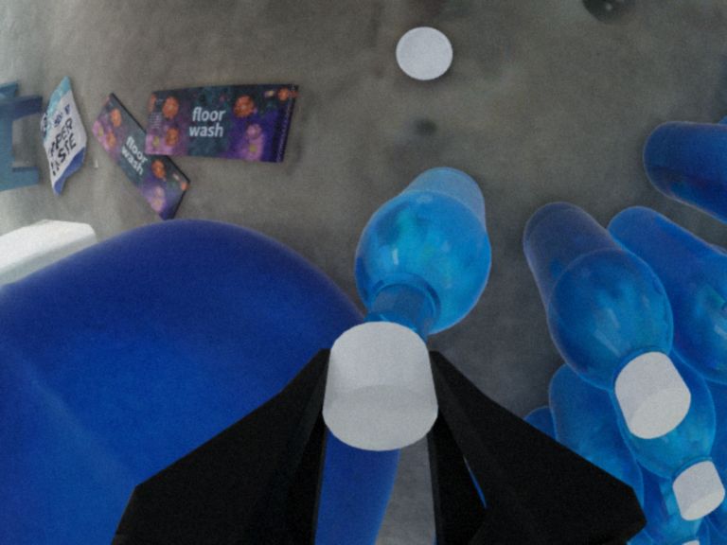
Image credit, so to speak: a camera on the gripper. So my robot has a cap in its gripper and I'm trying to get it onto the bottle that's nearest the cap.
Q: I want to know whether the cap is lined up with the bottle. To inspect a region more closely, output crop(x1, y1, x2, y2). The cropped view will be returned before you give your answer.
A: crop(300, 250, 520, 470)
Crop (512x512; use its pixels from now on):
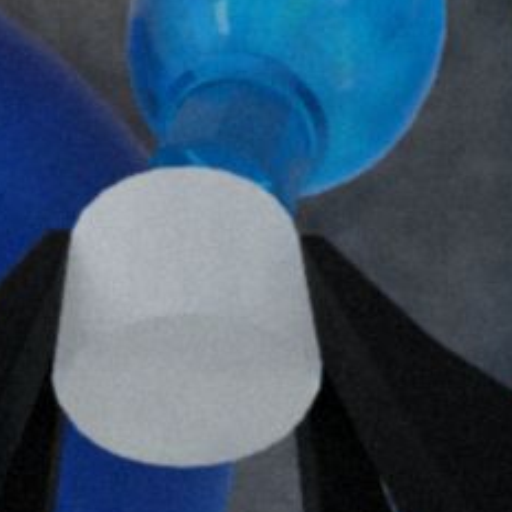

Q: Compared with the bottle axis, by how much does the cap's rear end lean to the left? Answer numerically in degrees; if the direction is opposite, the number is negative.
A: -17

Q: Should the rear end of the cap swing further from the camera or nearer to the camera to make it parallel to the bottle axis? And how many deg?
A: 1° nearer

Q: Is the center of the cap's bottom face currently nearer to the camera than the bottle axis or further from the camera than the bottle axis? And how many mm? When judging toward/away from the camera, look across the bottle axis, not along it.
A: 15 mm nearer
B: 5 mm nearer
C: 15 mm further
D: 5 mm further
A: B

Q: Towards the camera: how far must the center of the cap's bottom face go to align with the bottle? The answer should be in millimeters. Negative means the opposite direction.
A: -5
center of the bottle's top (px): (212, 206)
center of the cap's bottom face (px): (184, 258)
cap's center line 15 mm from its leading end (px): (186, 341)
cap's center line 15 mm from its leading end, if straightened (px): (152, 328)
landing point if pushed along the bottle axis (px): (218, 181)
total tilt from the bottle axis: 17°
